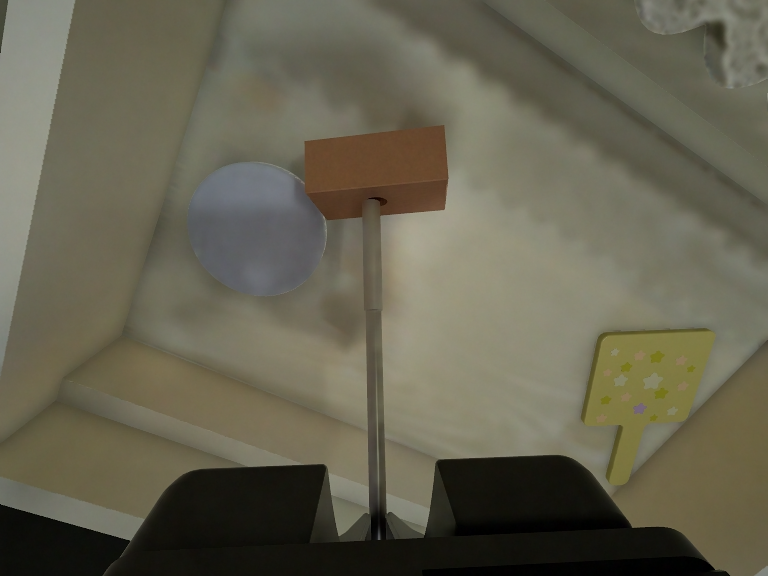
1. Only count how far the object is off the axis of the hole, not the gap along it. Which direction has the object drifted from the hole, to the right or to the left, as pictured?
It has drifted to the left.
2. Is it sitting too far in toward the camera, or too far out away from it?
Too far in toward the camera
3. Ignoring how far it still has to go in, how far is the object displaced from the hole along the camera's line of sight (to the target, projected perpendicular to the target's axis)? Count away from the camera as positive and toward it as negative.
-6.1 mm
